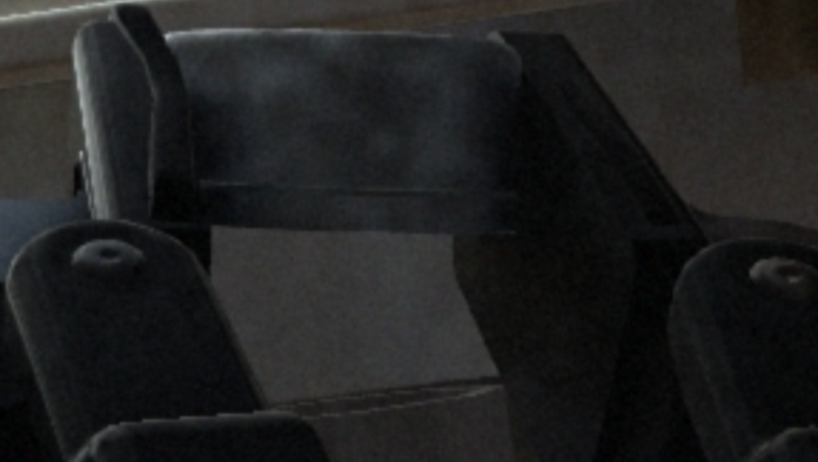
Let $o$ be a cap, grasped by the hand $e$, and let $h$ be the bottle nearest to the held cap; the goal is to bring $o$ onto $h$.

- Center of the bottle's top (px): [345, 404]
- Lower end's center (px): [326, 224]
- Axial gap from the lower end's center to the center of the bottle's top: 13.5 mm
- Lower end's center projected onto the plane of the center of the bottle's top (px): [351, 402]

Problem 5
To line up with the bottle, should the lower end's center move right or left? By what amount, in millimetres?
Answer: Left, 0.5 mm

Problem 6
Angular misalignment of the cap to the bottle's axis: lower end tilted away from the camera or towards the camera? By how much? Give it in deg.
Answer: Away, 4°

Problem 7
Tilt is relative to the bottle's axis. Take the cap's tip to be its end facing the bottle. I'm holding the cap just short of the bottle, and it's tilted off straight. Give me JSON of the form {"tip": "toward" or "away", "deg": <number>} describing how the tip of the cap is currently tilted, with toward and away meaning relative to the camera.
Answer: {"tip": "away", "deg": 4}

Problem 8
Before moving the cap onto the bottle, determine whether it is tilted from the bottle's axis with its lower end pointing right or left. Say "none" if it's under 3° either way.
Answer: Left

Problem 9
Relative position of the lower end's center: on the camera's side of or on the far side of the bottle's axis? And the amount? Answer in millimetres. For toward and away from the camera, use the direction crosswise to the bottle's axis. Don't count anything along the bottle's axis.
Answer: Can't tell exactly from this view: probably between 9.0 mm to the camera's side and 8.0 mm to the far side. I'd look again from closer, or from another side.
